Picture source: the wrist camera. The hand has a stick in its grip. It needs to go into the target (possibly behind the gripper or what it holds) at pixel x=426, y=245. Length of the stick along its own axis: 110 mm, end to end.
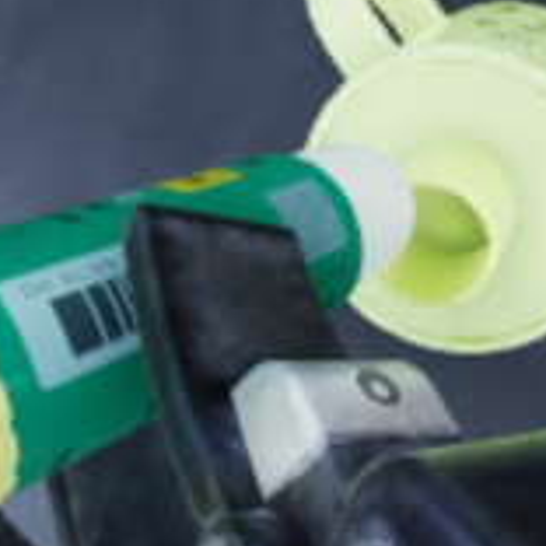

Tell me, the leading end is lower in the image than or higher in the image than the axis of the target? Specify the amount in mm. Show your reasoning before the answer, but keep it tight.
Leading end at (360, 204), target at (426, 245)
Gap along the axis ≈ 13.5 mm
Pushed straight in, it lands at (380, 183)
Its miss has a component of 56.0 px up in the image
Scale that way ≈ 4.34 px/mm
Offset = 56.0 / 4.34 = 12.9 mm
So: Higher, 12.9 mm
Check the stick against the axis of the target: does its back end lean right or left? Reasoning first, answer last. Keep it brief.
Leading end at (360, 204)
50 mm back along its center line: (190, 279)
If it were straight, that would be at (245, 317)
The difference has a component of 58.0 px left
At about 6.18 px/mm, that's 58.0 / 6.18 = 9.4 mm
Its back end leans asin(9.4 / 50) = 11° that way, so its leading end points right
So: Left
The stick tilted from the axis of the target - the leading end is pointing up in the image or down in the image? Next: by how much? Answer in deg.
Down, 4°
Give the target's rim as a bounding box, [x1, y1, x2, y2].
[366, 184, 490, 302]
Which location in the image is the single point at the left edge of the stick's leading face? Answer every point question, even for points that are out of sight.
(307, 194)
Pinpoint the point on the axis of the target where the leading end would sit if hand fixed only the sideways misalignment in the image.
(410, 270)
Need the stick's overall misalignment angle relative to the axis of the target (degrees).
12°
